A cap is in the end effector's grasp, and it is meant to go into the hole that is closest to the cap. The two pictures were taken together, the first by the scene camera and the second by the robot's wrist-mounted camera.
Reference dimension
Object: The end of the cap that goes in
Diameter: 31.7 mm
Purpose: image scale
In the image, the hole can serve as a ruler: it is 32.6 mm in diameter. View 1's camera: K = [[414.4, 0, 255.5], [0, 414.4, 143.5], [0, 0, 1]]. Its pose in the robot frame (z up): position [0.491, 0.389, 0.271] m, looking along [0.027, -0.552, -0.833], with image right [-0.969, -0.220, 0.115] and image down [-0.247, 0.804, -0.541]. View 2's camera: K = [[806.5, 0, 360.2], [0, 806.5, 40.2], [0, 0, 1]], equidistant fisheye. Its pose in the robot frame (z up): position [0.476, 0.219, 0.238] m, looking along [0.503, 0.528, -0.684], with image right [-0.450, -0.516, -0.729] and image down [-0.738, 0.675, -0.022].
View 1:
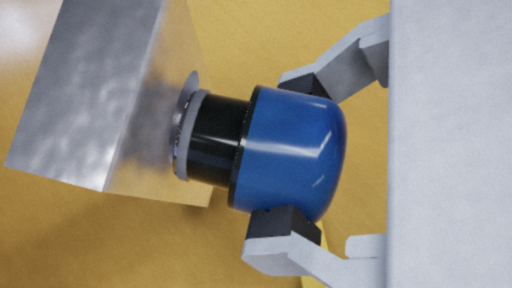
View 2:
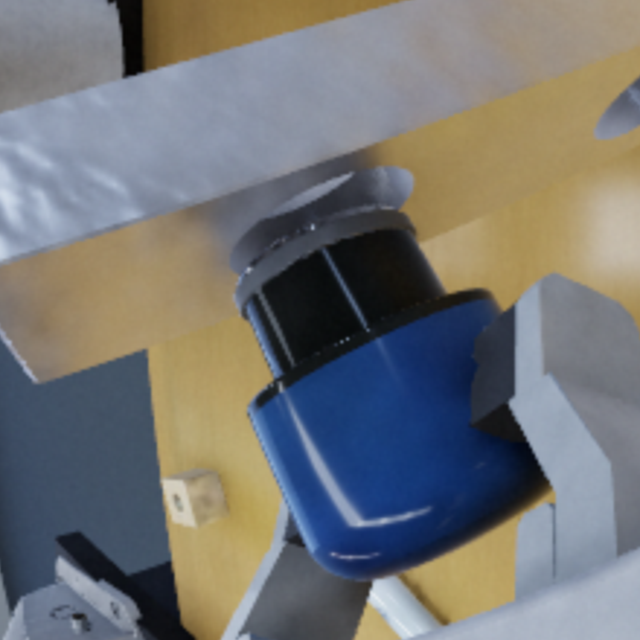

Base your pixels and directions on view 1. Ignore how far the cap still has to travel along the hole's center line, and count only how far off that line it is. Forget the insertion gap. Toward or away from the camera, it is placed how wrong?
Too much toward the camera
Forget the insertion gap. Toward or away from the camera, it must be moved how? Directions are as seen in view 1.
Away from the camera
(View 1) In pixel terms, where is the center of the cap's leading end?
(186, 133)
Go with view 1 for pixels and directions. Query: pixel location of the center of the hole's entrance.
(184, 117)
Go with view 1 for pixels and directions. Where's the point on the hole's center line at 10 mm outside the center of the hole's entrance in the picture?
(213, 124)
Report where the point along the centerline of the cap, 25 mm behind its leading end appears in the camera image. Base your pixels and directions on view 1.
(258, 150)
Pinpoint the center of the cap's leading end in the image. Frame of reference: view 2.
(319, 253)
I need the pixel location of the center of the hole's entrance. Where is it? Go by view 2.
(323, 226)
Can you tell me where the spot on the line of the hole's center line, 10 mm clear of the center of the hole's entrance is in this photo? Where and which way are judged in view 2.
(351, 279)
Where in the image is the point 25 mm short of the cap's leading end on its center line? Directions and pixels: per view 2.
(387, 387)
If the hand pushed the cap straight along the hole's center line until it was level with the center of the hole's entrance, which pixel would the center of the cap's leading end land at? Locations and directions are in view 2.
(313, 242)
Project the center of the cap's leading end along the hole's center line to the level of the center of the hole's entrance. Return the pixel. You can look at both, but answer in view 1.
(179, 131)
